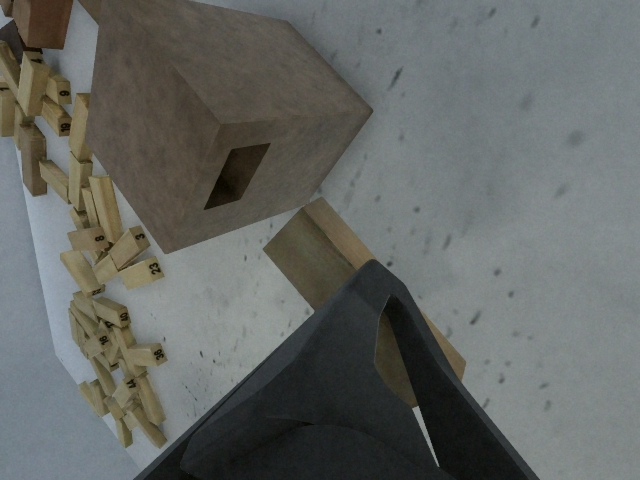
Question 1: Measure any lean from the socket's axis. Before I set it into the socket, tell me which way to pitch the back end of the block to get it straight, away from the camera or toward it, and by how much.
Toward the camera by 9°

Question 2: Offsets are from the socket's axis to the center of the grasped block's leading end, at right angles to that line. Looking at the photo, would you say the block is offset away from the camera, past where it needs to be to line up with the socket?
Yes

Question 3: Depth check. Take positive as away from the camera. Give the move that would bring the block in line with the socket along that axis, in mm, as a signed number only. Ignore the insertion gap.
-14.2

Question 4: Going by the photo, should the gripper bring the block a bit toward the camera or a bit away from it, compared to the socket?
A bit toward the camera, 14.2 mm.

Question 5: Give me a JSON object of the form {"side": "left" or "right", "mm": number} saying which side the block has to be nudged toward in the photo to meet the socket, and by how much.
{"side": "left", "mm": 4.2}

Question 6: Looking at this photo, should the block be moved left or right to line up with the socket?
It should be moved left.
